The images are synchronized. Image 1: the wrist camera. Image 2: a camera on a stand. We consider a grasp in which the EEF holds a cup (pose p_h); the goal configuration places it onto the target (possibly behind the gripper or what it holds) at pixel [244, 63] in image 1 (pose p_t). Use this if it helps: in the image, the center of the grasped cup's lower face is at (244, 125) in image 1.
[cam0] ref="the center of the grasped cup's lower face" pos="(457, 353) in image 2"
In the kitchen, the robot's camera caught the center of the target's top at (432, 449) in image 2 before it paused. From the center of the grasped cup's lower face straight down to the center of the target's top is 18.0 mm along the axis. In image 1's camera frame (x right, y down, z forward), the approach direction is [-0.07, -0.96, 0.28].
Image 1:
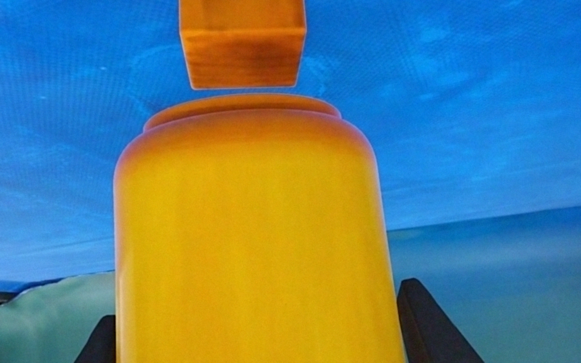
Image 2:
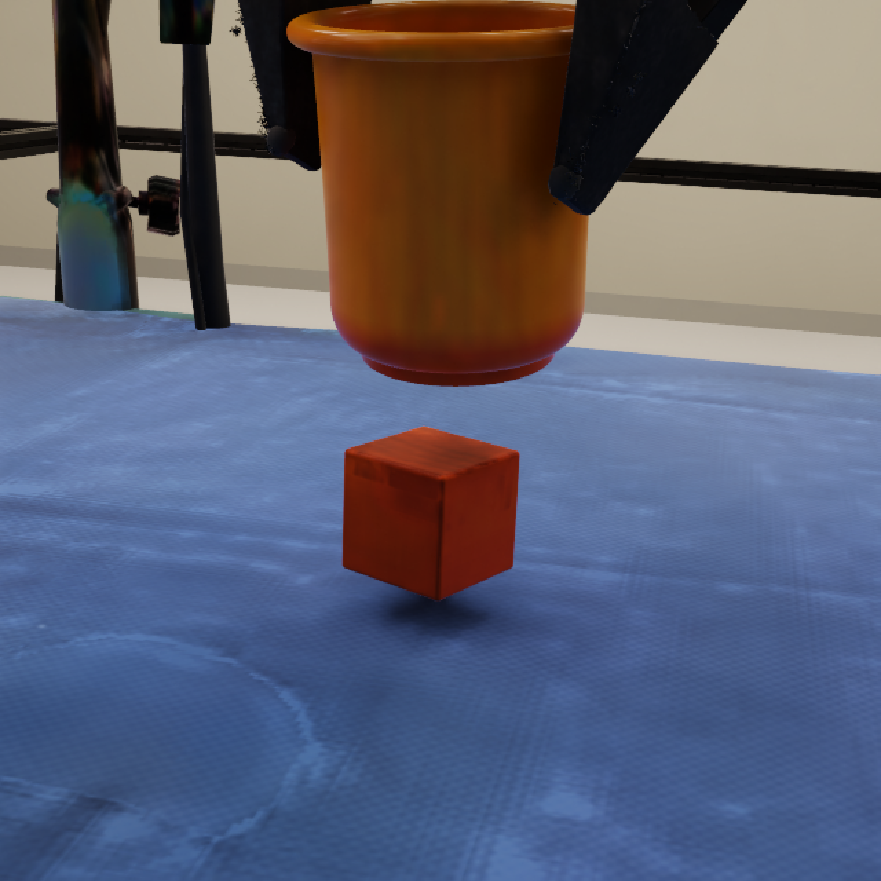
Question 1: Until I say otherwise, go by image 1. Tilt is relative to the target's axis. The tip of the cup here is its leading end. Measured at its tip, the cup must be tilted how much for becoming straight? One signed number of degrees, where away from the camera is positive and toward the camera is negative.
+7°
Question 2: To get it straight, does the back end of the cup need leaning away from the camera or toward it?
Toward the camera
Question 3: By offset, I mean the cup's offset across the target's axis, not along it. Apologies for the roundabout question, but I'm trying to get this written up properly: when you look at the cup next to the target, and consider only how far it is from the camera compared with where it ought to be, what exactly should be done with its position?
Move it farther from the camera
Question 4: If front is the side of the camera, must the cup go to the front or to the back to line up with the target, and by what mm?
To the back, 8 mm.
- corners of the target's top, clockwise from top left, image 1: (177, 32), (308, 30), (297, 88), (190, 91)
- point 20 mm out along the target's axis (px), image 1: (248, 148)
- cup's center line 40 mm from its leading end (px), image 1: (260, 335)
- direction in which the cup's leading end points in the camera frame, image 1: [-0.09, -0.98, 0.16]
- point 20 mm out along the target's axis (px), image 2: (437, 349)
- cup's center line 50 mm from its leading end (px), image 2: (455, 94)
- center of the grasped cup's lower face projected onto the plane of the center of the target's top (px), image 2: (453, 440)
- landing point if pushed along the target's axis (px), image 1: (239, 44)
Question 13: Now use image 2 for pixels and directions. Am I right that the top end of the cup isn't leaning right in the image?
Yes
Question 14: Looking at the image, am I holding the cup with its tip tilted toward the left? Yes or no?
No
